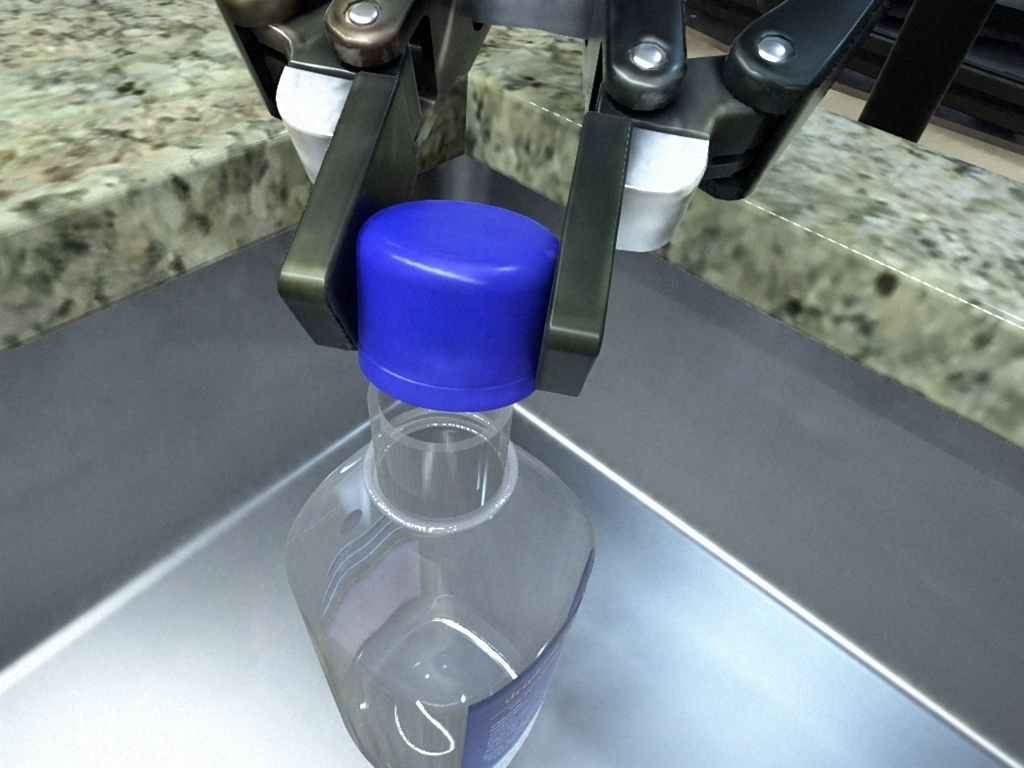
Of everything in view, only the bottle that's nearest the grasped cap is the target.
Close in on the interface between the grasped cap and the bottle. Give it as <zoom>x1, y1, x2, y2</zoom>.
<zoom>280, 140, 680, 540</zoom>
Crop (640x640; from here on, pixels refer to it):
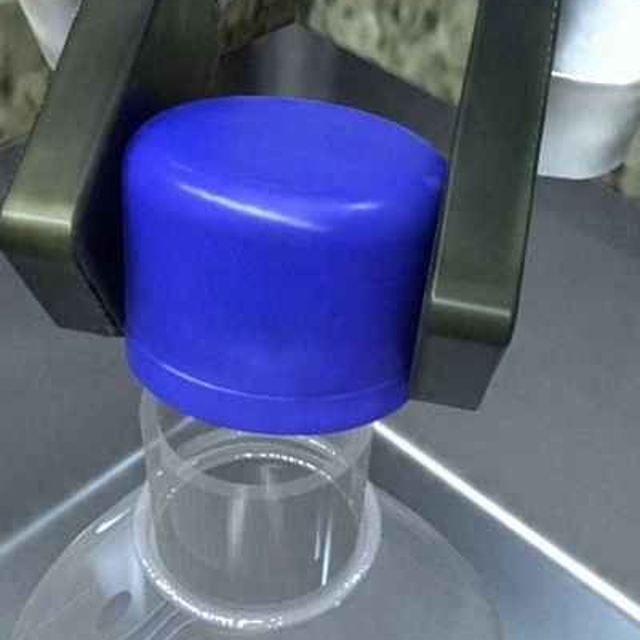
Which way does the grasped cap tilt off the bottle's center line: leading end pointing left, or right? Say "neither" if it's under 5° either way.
neither
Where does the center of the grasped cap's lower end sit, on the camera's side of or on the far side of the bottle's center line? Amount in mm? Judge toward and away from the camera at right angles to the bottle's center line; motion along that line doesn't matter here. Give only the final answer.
0.5 mm to the camera's side
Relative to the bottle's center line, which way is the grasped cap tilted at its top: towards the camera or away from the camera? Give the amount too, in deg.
14° away
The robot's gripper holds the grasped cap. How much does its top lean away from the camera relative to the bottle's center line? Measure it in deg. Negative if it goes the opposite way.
14
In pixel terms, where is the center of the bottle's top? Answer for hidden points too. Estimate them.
x=259, y=405
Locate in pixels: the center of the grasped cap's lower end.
x=277, y=351
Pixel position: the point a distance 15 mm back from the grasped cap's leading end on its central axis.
x=289, y=213
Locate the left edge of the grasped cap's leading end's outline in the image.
x=126, y=340
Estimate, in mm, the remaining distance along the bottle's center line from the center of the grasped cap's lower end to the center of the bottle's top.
8.9 mm
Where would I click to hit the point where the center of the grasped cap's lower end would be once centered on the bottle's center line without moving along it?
x=260, y=347
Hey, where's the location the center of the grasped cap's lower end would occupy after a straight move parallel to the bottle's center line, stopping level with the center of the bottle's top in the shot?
x=274, y=409
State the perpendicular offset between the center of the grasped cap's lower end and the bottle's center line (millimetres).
1.8
